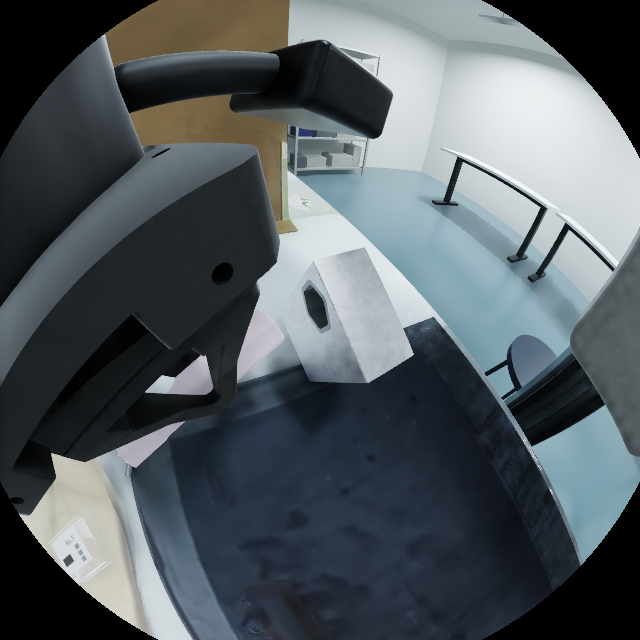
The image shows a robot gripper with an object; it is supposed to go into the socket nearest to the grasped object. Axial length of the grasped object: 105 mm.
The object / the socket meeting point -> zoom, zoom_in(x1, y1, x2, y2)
zoom_in(130, 220, 350, 440)
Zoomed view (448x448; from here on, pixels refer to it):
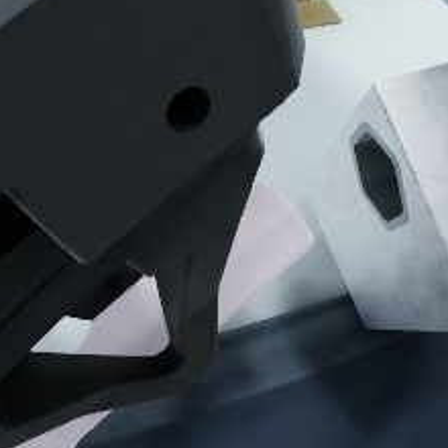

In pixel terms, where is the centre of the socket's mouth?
(377, 178)

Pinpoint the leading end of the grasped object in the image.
(287, 213)

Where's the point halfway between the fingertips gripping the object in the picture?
(168, 338)

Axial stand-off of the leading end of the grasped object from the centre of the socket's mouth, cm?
2.64 cm

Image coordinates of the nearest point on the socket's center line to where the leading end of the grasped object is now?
(286, 212)

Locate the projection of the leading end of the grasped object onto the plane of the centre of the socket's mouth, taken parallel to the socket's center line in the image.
(378, 179)

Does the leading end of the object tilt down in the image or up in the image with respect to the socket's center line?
Up

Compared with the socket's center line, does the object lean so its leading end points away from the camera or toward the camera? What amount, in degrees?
Away, 3°

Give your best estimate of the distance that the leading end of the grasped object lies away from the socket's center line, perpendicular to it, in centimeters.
0.07 cm
